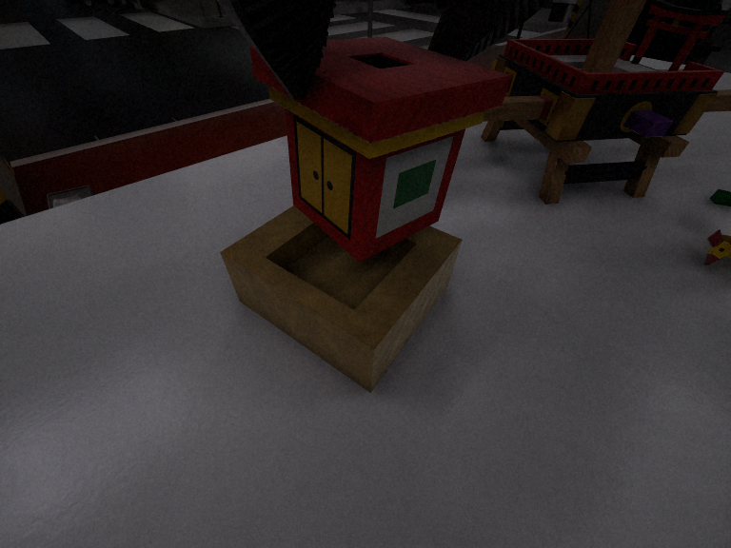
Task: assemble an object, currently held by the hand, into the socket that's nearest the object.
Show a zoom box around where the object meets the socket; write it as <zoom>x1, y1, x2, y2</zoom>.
<zoom>170, 0, 550, 380</zoom>
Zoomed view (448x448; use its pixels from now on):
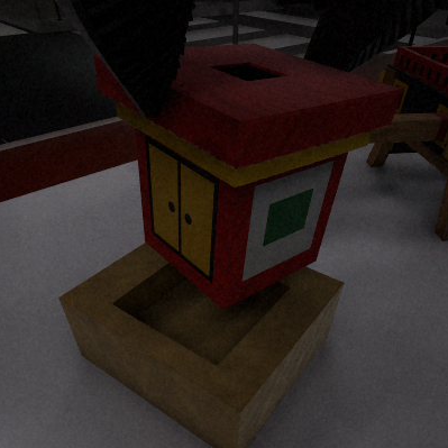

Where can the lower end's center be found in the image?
(230, 251)

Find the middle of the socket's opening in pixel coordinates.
(203, 295)

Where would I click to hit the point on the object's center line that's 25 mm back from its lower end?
(235, 198)

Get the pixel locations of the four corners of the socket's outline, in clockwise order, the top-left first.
(111, 303), (194, 244), (290, 287), (216, 366)

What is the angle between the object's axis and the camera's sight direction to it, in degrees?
56

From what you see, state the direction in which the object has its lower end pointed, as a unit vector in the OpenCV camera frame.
[-0.08, 0.70, 0.71]

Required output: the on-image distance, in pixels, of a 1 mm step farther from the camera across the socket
1.5

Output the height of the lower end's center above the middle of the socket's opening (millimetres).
13.4

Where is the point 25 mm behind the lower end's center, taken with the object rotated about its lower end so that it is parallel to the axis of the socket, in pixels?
(232, 199)

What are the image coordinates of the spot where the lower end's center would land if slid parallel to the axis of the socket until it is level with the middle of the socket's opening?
(229, 275)

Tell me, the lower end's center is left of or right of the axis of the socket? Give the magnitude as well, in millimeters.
11.7 mm right

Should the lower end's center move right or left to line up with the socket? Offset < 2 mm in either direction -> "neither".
left

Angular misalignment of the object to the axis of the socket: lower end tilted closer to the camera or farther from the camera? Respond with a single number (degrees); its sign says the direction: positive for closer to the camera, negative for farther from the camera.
1

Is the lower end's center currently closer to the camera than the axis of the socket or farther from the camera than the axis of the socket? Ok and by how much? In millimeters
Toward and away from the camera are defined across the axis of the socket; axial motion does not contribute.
13.7 mm farther

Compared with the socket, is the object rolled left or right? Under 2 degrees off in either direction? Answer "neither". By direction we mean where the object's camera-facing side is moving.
left

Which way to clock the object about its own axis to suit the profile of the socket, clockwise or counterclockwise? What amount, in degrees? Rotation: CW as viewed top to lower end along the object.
14 degrees counterclockwise

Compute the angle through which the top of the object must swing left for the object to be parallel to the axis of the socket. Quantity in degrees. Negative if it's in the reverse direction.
3
